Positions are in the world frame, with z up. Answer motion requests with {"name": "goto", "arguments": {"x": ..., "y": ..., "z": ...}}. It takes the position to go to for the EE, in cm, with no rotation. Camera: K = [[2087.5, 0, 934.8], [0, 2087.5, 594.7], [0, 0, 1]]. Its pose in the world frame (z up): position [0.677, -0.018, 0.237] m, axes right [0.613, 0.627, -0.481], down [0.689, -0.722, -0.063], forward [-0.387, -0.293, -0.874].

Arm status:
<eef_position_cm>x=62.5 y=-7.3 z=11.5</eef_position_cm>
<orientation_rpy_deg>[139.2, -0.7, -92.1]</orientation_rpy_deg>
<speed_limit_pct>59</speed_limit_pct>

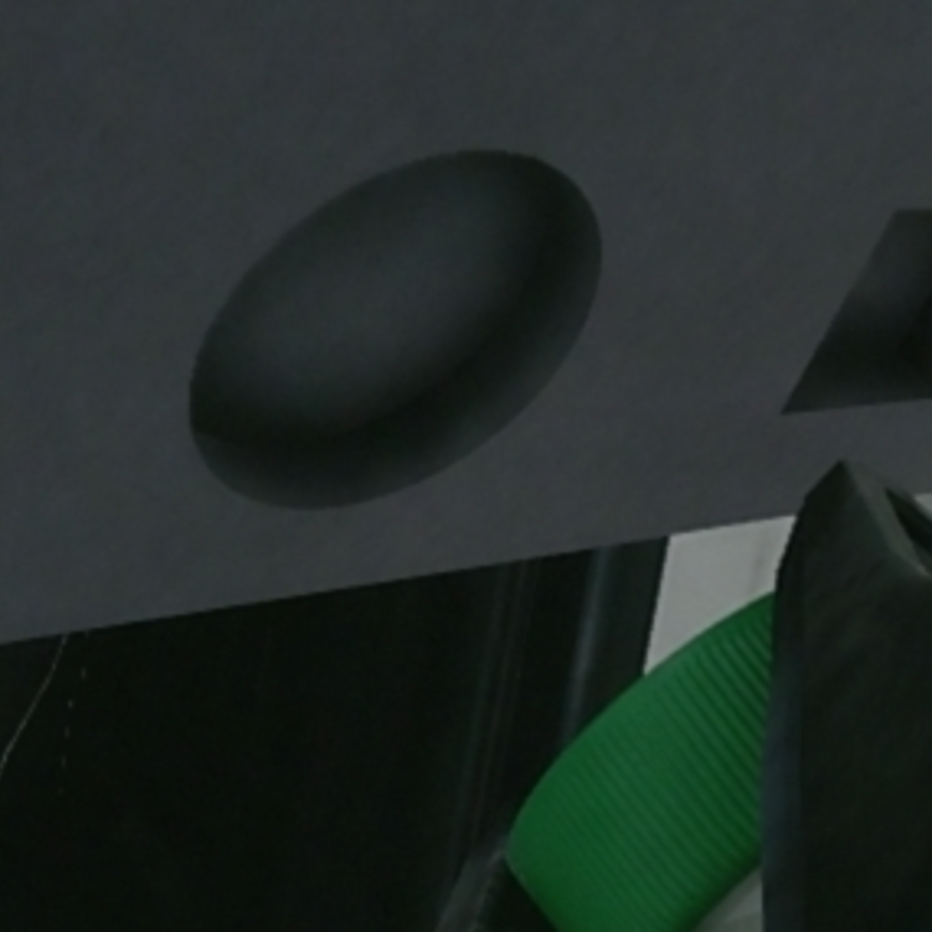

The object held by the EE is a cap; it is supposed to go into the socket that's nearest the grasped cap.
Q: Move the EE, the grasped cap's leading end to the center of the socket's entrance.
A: {"name": "goto", "arguments": {"x": 58.4, "y": -7.4, "z": 11.1}}

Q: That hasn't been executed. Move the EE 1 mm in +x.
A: {"name": "goto", "arguments": {"x": 62.6, "y": -7.3, "z": 11.5}}
